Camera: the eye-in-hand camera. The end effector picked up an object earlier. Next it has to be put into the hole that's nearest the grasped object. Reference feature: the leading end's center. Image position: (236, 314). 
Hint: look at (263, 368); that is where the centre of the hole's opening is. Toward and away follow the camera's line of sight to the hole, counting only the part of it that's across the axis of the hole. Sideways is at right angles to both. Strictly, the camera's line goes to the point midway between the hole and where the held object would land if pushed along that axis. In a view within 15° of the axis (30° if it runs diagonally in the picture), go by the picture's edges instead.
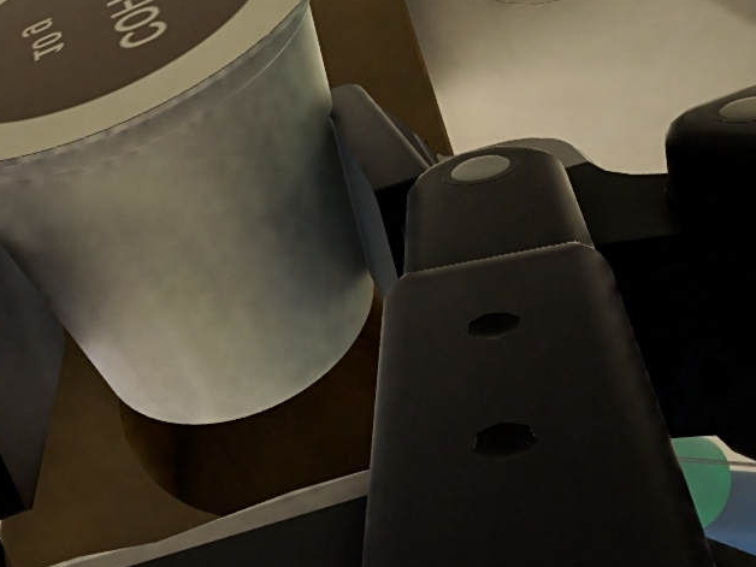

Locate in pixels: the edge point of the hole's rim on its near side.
(329, 499)
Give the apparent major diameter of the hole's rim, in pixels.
307
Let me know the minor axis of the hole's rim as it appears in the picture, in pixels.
266
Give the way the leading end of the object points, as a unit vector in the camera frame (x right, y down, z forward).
[0.35, 0.77, 0.54]
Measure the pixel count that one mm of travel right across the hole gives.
7.2
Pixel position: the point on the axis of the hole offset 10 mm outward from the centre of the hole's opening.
(245, 332)
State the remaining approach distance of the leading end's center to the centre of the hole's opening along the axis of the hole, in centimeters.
1.39 cm
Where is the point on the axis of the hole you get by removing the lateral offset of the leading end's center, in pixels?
(237, 317)
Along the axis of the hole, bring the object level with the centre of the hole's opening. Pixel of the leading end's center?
(262, 365)
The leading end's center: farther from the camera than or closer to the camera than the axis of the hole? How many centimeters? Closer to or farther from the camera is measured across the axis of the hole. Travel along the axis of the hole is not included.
0.04 cm farther
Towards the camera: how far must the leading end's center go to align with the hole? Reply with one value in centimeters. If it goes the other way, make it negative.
0.04
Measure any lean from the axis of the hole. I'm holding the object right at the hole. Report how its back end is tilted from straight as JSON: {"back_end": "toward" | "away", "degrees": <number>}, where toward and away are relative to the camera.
{"back_end": "away", "degrees": 16}
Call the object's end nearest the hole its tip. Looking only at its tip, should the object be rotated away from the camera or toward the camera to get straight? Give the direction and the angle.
Away from the camera, 16°
